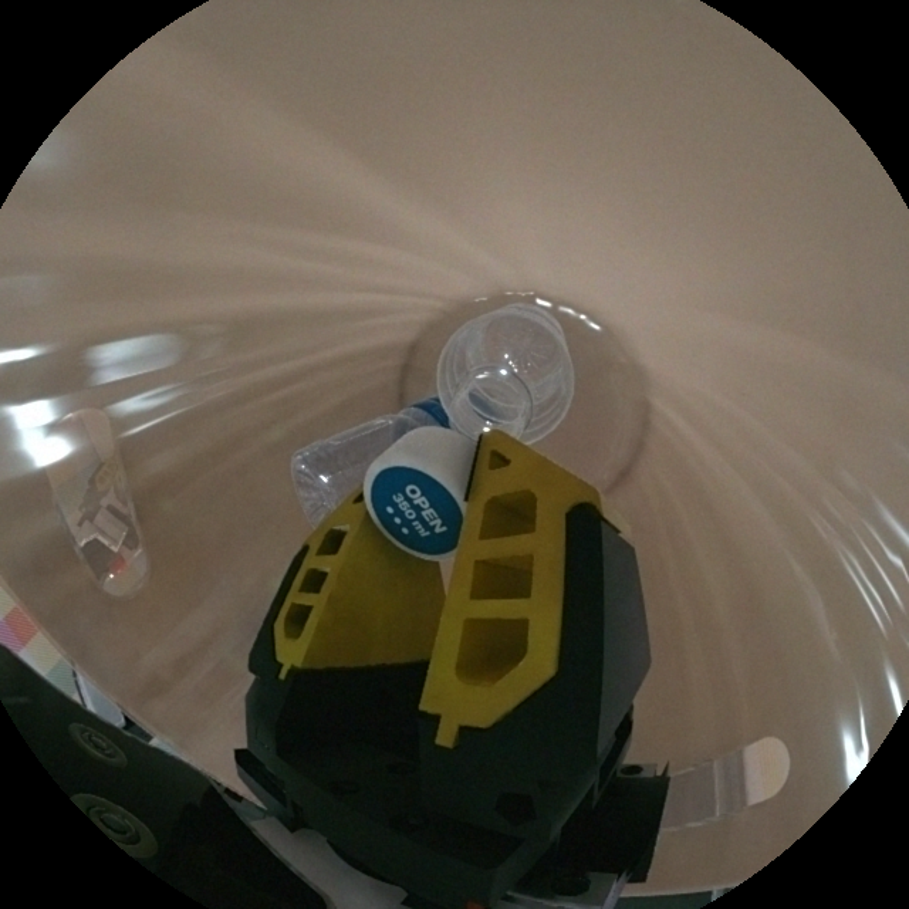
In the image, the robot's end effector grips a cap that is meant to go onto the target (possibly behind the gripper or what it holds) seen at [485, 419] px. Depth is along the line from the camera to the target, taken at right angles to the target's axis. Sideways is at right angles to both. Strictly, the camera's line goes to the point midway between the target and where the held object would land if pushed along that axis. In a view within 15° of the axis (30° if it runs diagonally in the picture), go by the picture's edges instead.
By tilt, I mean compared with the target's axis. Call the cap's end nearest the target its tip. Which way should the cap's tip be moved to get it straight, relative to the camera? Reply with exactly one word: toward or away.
away

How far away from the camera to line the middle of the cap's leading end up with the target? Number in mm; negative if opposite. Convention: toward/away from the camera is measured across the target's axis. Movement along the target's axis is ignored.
-6.0

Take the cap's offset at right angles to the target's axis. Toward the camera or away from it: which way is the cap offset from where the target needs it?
Away

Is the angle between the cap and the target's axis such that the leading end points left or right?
right

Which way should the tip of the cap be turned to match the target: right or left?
Left
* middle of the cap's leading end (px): (442, 481)
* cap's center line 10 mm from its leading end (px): (424, 502)
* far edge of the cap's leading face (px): (424, 517)
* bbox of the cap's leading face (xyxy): [392, 426, 499, 528]
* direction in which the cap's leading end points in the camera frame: [0.40, -0.44, 0.80]
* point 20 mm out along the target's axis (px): (472, 445)
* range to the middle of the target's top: 11.8 cm
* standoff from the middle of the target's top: 33.5 mm
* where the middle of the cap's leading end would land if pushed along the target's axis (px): (471, 430)
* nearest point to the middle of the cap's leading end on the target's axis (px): (460, 468)
